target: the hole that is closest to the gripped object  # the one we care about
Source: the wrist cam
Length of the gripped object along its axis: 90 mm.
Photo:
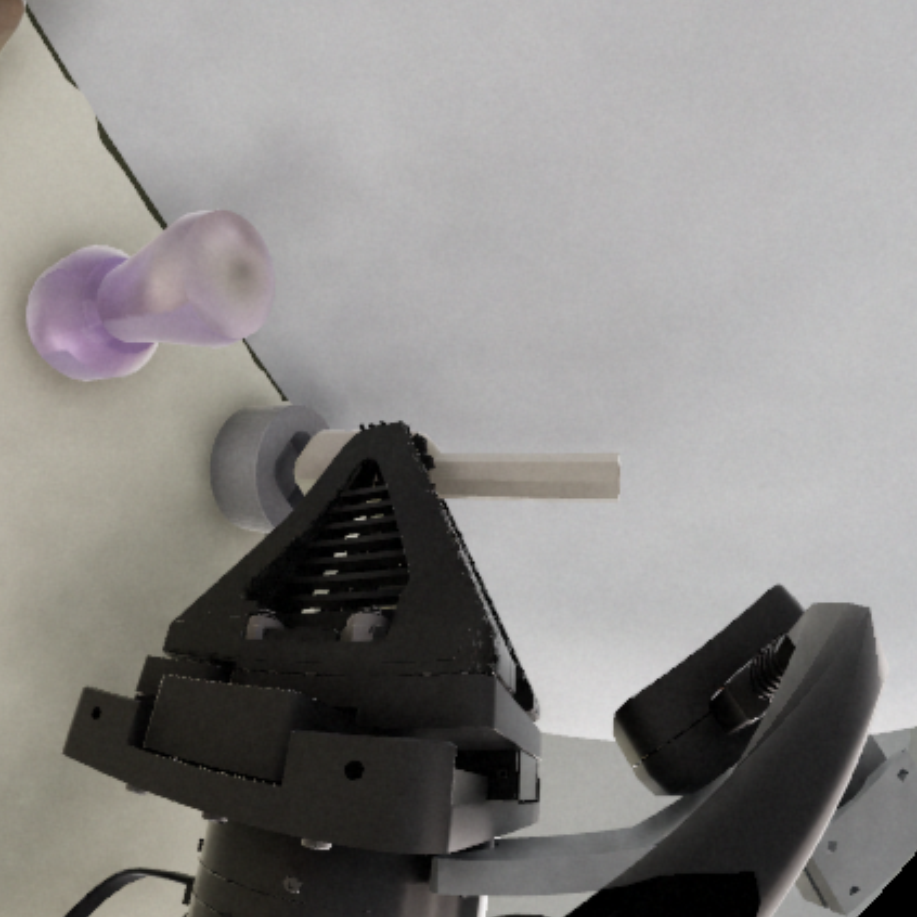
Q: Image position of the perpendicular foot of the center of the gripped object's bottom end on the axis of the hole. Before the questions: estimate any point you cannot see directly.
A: [321, 472]
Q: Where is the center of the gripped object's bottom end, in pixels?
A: [316, 470]
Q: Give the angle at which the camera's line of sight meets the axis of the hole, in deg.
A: 52 degrees
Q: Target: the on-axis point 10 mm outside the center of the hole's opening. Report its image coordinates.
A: [325, 472]
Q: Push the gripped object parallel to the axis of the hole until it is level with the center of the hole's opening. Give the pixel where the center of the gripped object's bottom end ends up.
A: [295, 469]
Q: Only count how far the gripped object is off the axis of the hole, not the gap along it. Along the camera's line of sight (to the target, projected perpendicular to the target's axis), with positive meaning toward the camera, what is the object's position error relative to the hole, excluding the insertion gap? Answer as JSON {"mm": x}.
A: {"mm": 3}
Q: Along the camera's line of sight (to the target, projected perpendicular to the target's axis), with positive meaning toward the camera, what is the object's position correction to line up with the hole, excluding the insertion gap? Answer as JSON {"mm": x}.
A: {"mm": -3}
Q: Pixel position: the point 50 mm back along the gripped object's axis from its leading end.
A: [466, 476]
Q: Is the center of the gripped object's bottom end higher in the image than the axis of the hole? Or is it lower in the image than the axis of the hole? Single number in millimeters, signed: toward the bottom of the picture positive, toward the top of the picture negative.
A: 0
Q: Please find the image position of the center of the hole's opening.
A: [301, 471]
